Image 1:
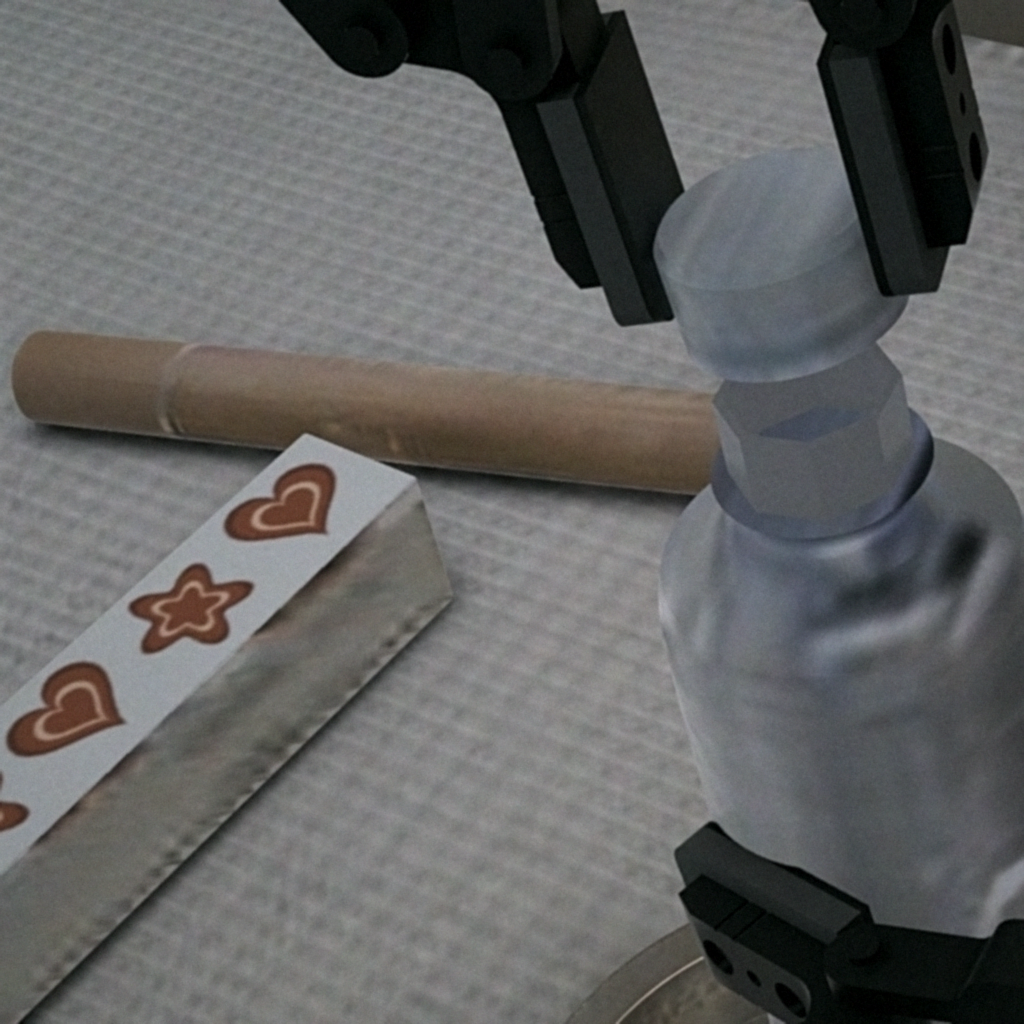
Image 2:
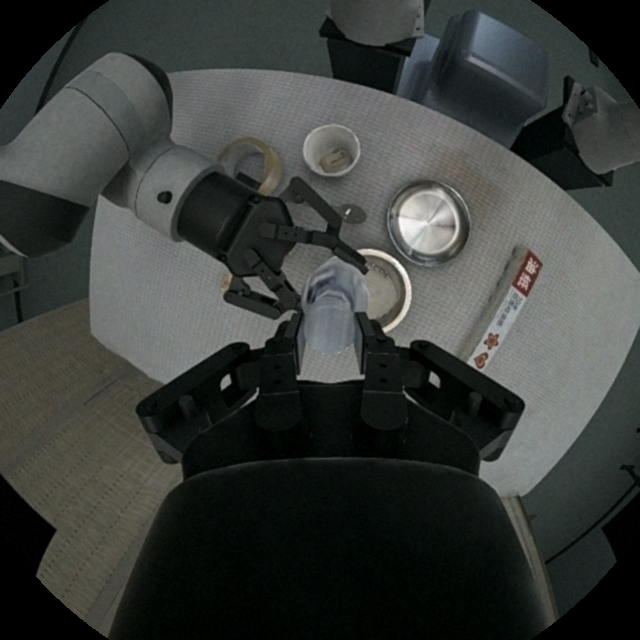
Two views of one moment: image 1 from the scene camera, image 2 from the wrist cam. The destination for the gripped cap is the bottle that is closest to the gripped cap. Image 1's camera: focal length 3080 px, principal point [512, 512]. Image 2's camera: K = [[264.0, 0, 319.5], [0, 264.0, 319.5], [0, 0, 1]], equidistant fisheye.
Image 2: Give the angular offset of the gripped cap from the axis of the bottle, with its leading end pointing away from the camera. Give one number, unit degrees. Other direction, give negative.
-1
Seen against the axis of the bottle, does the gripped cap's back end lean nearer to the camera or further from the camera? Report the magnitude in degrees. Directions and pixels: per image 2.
further, 1°
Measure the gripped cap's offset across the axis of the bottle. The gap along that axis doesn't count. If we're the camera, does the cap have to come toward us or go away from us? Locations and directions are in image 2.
toward us
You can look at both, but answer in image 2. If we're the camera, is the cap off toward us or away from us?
away from us
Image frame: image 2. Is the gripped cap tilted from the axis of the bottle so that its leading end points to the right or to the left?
left
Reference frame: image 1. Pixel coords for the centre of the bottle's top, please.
[806, 387]
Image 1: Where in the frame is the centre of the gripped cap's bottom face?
[796, 311]
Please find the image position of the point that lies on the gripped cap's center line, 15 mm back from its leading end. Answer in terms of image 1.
[767, 219]
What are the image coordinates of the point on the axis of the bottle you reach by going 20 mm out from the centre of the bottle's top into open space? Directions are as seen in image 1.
[782, 271]
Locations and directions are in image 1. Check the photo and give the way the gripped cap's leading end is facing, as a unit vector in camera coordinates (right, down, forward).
[0.31, 0.77, 0.56]
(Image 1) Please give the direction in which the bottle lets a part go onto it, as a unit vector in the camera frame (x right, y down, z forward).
[0.22, 0.74, 0.64]
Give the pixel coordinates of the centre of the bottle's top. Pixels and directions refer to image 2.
[330, 312]
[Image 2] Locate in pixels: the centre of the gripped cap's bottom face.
[329, 321]
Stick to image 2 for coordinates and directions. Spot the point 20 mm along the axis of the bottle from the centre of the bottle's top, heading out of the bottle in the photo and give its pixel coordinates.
[327, 321]
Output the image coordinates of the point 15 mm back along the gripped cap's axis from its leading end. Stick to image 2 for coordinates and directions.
[329, 330]
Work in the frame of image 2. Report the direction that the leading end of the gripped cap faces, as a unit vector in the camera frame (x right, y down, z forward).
[0.02, -0.36, 0.93]
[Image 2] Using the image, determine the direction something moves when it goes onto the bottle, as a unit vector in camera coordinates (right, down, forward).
[0.13, -0.31, 0.94]
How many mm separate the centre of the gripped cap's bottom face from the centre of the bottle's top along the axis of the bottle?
11.2 mm
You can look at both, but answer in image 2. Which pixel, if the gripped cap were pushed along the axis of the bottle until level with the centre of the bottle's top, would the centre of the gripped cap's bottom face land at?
[330, 316]
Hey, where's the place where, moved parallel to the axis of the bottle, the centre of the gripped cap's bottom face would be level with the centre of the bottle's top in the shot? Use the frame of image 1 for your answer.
[809, 375]
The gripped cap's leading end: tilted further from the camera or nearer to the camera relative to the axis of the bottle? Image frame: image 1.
nearer
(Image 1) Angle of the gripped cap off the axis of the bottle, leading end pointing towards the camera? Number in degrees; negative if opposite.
5
